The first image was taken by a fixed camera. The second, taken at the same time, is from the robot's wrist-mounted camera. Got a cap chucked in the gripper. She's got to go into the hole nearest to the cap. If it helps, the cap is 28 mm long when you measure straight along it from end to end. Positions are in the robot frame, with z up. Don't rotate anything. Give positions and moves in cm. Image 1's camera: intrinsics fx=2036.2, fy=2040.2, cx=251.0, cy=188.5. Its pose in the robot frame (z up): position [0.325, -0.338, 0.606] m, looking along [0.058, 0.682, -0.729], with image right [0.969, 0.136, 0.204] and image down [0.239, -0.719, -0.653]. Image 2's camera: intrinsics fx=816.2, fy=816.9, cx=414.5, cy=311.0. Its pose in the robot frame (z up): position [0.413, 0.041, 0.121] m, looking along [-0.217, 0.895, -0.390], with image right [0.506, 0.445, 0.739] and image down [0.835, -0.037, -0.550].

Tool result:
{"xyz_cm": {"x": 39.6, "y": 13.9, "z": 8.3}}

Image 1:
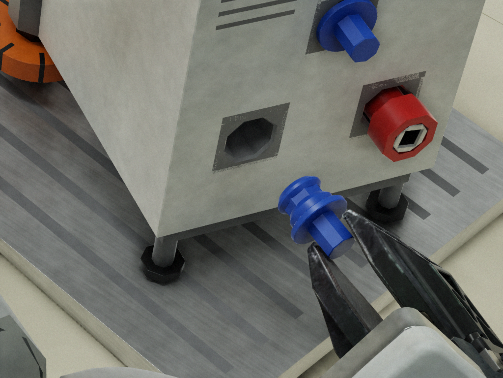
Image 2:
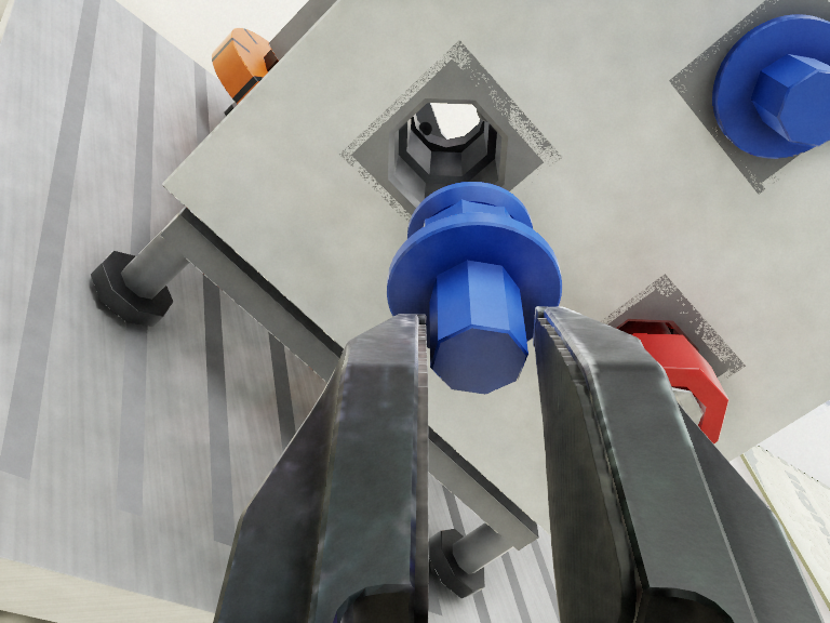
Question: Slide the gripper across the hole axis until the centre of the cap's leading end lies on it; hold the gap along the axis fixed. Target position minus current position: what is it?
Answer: {"x": -0.3, "y": -0.2, "z": -0.1}
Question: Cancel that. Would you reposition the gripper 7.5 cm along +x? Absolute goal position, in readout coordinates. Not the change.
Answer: {"x": 47.1, "y": 13.9, "z": 8.3}
